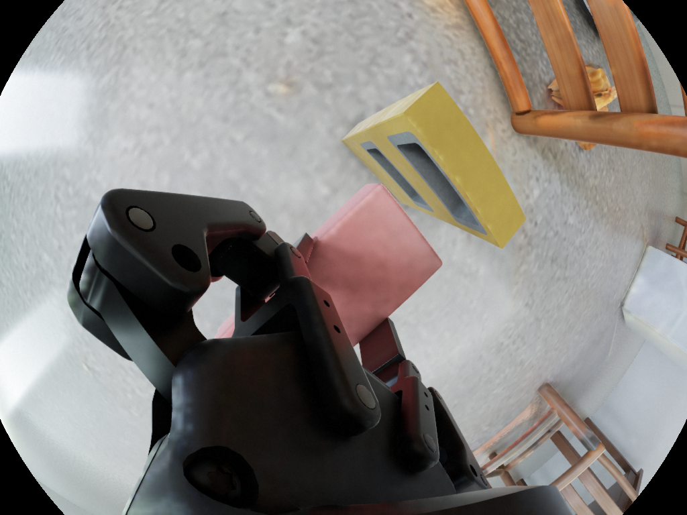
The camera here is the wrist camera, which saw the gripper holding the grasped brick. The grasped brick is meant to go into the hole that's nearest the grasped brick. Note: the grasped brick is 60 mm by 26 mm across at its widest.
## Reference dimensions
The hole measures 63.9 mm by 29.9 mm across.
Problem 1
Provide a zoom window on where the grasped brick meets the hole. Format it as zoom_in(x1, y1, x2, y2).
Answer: zoom_in(290, 110, 540, 360)
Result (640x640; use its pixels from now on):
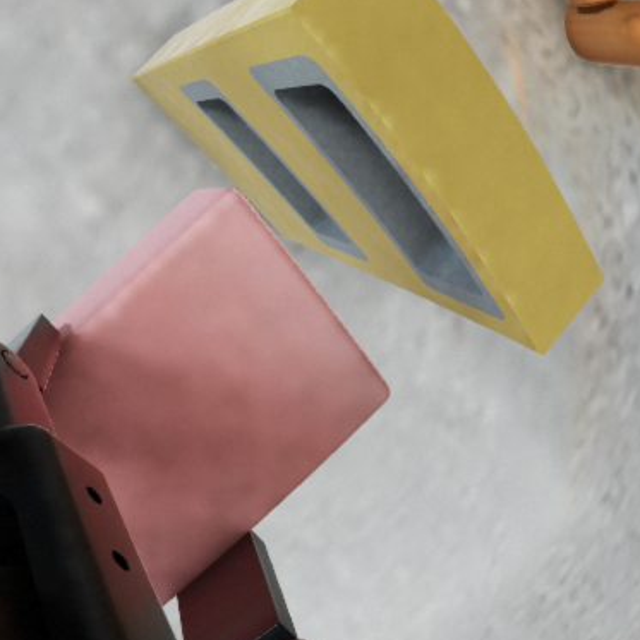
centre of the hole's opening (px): [382, 191]
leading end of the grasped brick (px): [300, 287]
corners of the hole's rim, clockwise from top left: [270, 90], [326, 83], [487, 299], [419, 271]
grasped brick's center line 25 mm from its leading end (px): [219, 364]
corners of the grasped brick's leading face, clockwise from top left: [200, 184], [236, 183], [397, 393], [346, 365]
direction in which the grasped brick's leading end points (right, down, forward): [0.73, -0.68, -0.05]
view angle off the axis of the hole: 72 degrees
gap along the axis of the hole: 31 mm
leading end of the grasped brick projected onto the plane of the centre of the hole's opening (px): [390, 191]
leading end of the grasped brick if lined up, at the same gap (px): [294, 284]

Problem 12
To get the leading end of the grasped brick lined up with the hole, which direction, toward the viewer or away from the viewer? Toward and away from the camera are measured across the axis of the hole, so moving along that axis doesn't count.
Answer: away

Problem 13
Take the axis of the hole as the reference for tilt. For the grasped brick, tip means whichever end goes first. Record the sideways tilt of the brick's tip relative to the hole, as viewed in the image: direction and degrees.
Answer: Right, 3°

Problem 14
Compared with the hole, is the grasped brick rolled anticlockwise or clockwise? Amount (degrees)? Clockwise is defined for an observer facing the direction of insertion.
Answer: 3 degrees anticlockwise

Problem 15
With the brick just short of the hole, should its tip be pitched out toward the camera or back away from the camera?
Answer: Out toward the camera

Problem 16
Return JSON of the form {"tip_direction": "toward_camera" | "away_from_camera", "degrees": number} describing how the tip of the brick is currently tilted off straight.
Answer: {"tip_direction": "away_from_camera", "degrees": 5}

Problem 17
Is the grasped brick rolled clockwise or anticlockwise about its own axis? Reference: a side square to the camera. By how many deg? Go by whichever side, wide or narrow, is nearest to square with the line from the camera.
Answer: 22 degrees clockwise
